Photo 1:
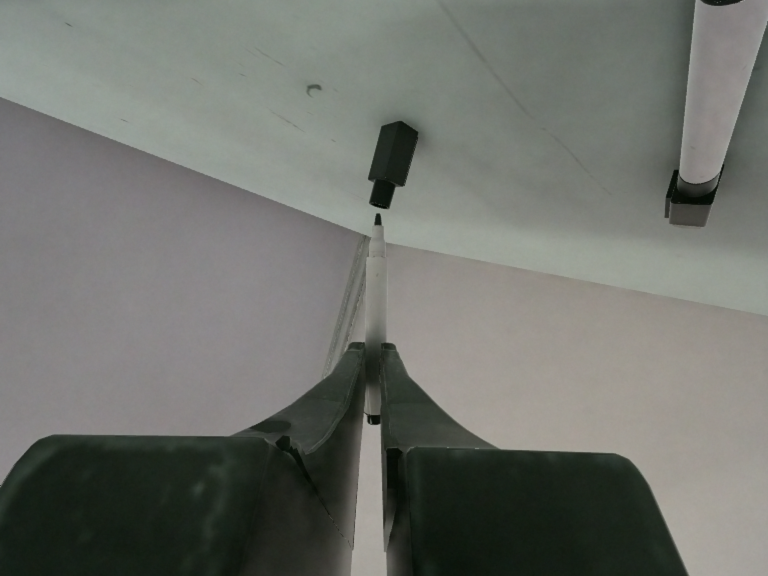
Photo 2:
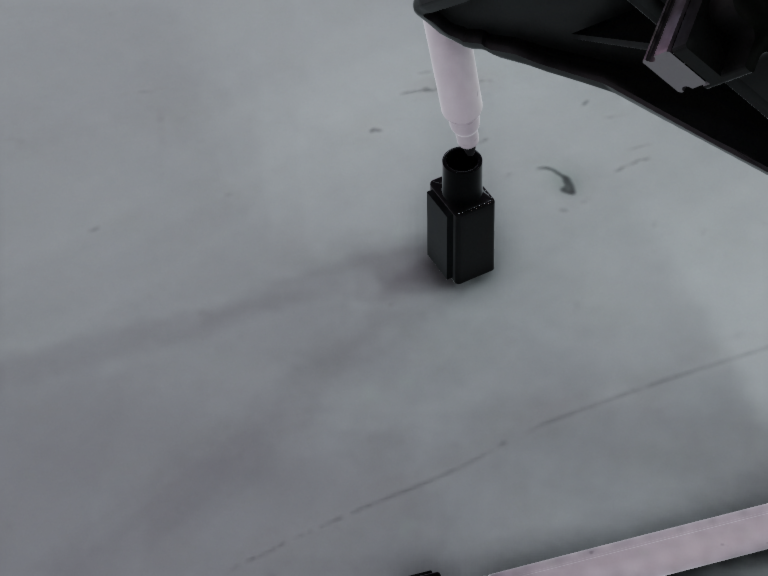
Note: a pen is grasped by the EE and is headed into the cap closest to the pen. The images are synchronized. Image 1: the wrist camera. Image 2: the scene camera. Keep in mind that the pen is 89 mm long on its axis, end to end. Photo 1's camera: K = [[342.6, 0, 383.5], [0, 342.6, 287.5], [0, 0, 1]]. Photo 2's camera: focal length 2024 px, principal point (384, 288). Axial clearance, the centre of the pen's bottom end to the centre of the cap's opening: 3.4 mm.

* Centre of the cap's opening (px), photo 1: (379, 206)
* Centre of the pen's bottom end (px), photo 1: (378, 213)
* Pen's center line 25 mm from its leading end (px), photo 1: (377, 273)
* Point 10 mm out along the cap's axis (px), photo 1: (372, 229)
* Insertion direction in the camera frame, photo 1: [0.26, -0.96, -0.04]
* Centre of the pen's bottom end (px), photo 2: (470, 153)
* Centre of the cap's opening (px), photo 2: (462, 159)
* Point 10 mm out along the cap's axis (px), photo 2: (462, 127)
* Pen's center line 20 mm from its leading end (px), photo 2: (461, 102)
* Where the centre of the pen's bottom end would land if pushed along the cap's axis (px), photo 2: (470, 164)
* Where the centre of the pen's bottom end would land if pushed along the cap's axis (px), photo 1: (380, 205)
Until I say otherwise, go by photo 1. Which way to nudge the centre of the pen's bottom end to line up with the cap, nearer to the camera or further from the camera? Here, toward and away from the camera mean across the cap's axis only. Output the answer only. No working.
Further
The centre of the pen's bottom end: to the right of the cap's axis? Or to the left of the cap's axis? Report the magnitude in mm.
0.4 mm right
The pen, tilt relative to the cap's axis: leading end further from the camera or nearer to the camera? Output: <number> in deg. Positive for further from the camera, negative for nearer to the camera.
0
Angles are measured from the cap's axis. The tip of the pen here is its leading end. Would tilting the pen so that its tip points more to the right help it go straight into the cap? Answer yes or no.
yes
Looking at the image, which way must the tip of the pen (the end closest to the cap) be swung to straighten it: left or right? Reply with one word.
right
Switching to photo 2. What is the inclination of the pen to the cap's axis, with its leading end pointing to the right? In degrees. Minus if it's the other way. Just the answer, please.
6
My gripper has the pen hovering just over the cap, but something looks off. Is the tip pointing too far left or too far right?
Too far right.
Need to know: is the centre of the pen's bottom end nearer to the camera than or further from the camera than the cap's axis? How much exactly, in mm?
1.4 mm nearer
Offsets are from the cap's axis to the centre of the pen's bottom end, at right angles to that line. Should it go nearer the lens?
No
